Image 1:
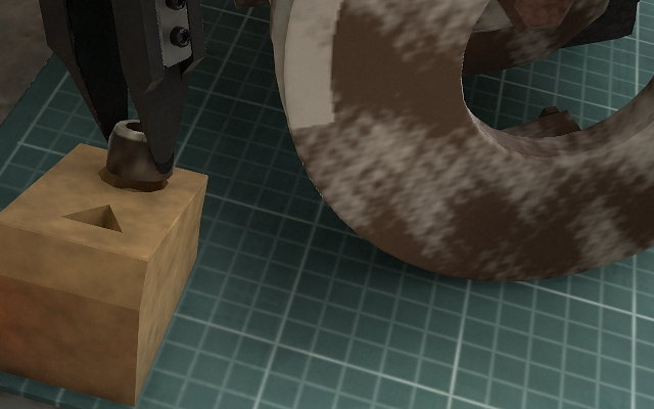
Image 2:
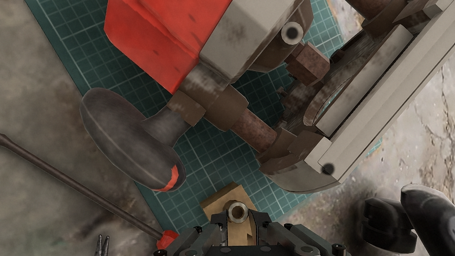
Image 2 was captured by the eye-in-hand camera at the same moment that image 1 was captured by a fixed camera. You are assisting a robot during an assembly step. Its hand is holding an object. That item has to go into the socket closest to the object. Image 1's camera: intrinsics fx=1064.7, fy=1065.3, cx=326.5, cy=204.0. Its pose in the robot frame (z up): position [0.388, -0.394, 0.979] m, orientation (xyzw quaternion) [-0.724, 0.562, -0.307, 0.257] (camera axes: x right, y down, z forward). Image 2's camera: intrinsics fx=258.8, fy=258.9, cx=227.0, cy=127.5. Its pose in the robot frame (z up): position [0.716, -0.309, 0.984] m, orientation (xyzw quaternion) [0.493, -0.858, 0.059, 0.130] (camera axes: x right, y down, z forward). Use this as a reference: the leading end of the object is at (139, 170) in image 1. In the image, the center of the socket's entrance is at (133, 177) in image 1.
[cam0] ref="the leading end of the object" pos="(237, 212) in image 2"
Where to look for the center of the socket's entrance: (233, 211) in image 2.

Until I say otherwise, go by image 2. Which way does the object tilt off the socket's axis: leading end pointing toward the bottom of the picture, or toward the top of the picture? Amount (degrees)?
Down, 2°
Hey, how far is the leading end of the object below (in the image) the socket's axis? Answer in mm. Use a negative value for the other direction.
+0.9
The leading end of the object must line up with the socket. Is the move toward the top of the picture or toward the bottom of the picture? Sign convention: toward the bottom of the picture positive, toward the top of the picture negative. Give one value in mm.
-0.9
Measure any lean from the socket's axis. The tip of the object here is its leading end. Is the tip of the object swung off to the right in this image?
Yes.
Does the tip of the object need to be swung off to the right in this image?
No.
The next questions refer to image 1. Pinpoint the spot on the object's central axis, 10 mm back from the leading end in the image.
(143, 137)
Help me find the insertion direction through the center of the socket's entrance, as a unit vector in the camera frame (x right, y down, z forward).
[-0.21, 0.90, 0.37]
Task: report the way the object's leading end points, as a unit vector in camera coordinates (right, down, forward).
[-0.16, 0.94, 0.31]
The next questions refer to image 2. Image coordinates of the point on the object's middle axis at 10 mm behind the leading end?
(237, 212)
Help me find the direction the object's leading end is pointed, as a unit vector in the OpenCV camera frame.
[-0.01, 0.31, 0.95]
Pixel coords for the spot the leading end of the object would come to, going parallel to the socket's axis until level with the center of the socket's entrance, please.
(236, 212)
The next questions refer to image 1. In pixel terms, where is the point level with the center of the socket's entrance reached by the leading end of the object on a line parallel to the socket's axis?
(137, 182)
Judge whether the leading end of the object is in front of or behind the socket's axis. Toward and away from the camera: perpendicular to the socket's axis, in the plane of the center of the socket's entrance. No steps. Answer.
In front
